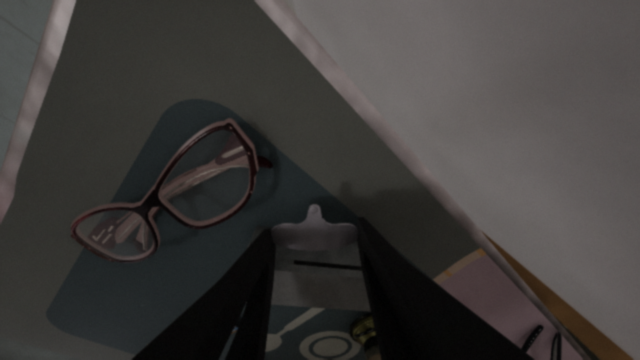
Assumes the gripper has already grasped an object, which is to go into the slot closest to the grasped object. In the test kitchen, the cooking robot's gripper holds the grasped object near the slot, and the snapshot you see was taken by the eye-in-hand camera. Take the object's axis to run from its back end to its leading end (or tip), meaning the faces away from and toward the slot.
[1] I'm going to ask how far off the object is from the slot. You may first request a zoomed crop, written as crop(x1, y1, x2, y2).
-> crop(170, 110, 400, 340)
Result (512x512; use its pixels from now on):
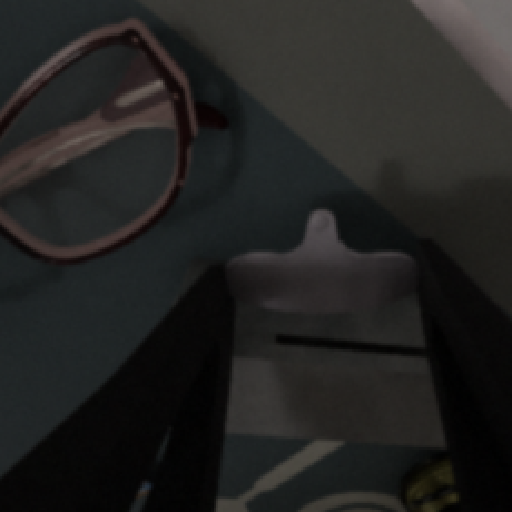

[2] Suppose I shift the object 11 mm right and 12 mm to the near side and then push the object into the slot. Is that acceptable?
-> No. That move goes the wrong way. Swing the object's back end 8.5° right, pivoting on its leading end. Shift the object 11 mm right and 12 mm to the far side. Then slide it straight in.
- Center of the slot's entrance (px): (358, 346)
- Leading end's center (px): (321, 311)
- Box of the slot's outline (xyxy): [275, 334, 439, 358]
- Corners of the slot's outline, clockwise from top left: (276, 334), (436, 349), (439, 358), (275, 343)
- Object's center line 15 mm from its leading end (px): (321, 259)
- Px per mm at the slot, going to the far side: 3.0
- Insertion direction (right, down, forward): [-0.17, 0.89, 0.42]
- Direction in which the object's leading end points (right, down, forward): [-0.02, 0.90, 0.43]
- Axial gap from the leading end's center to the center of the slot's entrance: 20 mm
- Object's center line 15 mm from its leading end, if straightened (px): (331, 260)
